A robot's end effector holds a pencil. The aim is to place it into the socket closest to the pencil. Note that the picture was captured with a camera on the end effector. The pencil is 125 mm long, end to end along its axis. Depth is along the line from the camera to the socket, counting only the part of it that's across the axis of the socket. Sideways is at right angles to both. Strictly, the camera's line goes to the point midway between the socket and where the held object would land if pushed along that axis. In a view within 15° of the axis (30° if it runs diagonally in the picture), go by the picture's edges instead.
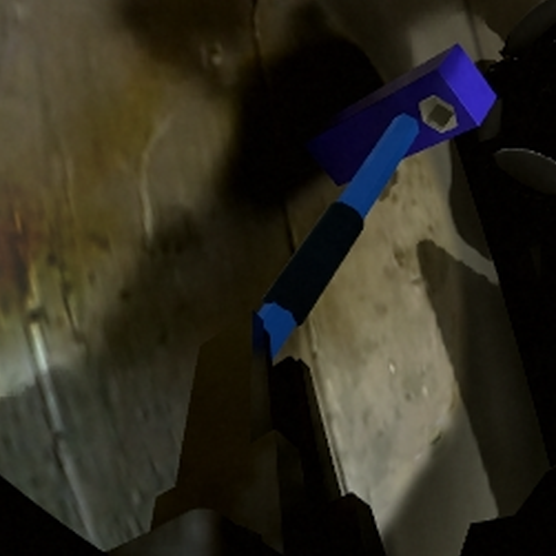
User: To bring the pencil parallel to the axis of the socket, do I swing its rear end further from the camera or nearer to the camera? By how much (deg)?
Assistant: 0°

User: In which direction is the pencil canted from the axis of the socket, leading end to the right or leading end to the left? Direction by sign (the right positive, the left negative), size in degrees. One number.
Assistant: -4

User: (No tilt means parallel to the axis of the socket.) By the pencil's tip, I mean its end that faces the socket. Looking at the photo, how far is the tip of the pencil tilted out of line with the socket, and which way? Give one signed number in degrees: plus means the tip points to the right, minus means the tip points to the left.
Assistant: -4°

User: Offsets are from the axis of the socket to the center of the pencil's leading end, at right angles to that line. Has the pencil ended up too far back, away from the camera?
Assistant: No

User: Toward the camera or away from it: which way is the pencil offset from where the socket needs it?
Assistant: Toward

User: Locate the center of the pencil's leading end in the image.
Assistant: (406, 124)

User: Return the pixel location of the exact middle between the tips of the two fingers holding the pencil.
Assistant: (255, 360)

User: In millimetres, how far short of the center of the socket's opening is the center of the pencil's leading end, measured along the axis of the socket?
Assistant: 17 mm

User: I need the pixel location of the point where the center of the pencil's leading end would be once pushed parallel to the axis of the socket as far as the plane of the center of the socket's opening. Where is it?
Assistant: (427, 98)

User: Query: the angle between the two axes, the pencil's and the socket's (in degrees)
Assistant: 4
